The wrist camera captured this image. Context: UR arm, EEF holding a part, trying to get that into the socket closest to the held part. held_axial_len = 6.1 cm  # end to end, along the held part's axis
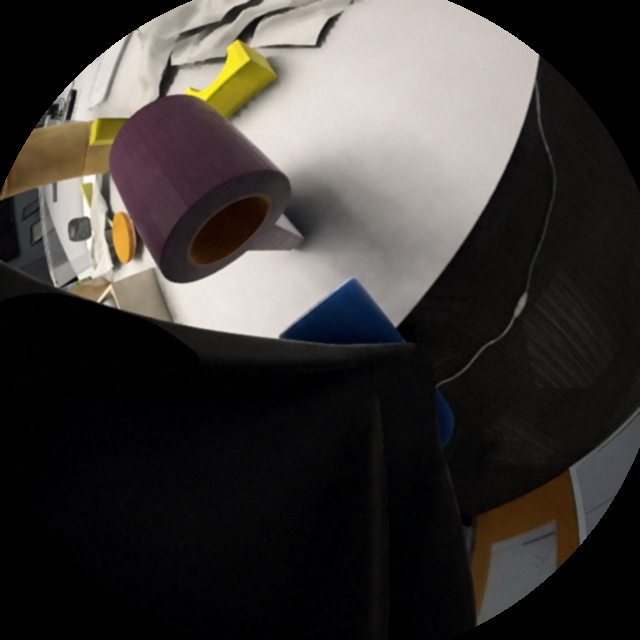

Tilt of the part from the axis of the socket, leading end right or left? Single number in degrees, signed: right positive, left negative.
0
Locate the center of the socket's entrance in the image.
(230, 233)
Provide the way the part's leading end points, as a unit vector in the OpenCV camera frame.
[-0.63, -0.77, -0.09]
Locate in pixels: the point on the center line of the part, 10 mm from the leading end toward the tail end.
(335, 331)
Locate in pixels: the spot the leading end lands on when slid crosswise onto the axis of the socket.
(298, 318)
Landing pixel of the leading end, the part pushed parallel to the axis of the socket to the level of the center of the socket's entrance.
(243, 219)
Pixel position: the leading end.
(314, 305)
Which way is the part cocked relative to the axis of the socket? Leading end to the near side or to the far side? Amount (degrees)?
1° to the near side
